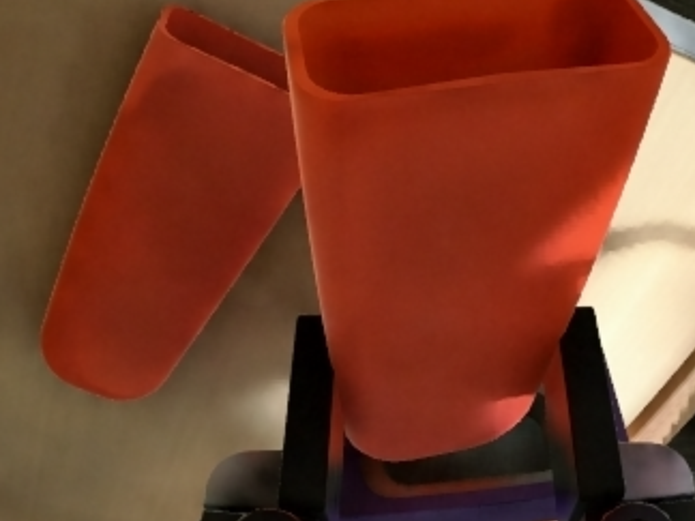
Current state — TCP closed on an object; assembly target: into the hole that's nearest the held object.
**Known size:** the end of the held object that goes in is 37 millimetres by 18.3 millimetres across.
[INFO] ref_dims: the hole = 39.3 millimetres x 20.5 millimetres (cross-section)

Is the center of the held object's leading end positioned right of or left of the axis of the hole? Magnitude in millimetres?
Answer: Left, 9.3 mm
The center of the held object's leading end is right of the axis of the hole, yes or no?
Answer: No
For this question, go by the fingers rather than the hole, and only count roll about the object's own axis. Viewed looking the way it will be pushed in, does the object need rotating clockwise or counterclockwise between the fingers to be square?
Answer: clockwise
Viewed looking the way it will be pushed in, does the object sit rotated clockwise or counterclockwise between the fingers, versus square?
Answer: counterclockwise
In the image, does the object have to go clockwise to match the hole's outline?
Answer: Yes.
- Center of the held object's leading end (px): (429, 426)
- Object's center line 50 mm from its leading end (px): (447, 295)
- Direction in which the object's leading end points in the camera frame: [-0.03, 0.76, 0.65]
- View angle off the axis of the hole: 25°
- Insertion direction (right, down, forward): [-0.04, 0.75, 0.66]
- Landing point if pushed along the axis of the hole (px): (428, 431)
